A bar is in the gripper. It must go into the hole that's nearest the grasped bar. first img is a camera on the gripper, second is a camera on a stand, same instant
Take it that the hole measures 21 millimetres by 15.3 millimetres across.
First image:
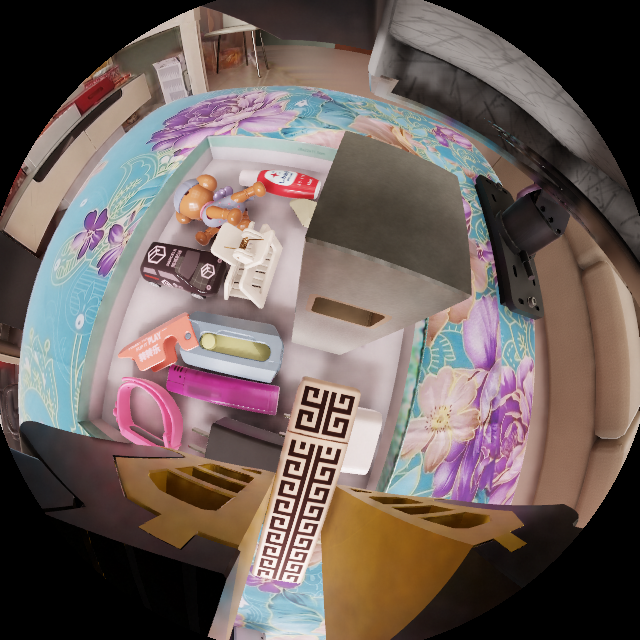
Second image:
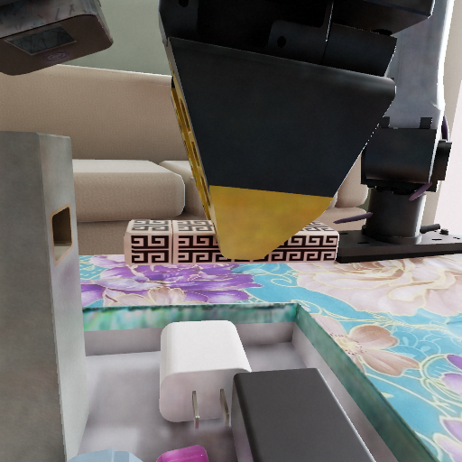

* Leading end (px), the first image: (330, 382)
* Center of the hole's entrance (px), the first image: (346, 313)
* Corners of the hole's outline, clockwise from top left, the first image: (316, 296), (387, 316), (369, 327), (310, 311)
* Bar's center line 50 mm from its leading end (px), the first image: (293, 518)
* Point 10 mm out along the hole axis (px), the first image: (339, 344)
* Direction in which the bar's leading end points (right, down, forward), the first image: [0.24, -0.94, 0.25]
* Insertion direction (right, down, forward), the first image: [0.24, -0.94, 0.26]
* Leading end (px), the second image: (126, 241)
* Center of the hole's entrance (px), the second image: (62, 232)
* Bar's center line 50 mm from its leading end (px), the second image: (257, 241)
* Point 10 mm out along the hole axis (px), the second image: (92, 232)
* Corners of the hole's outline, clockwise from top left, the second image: (51, 216), (69, 205), (72, 245), (55, 262)
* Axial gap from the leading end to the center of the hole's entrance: 21.3 mm
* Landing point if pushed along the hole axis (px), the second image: (64, 242)
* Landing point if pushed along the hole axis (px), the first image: (345, 317)

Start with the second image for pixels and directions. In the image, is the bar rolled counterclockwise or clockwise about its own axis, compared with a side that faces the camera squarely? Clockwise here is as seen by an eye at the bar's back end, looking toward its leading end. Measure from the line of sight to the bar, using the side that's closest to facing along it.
Counterclockwise

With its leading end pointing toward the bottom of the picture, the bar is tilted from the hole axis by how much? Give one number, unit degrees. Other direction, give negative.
0

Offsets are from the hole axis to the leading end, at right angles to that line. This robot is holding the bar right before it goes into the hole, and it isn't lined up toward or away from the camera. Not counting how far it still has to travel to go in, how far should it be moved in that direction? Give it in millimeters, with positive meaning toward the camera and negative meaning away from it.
+1.7 mm

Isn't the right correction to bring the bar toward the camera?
Yes

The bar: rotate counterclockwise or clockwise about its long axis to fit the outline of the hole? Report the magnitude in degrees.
Clockwise, 3°

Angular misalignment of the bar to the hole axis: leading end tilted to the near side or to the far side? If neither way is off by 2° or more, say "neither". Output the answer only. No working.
neither

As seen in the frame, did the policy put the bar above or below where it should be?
Below

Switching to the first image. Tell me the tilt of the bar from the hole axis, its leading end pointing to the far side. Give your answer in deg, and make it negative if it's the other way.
0
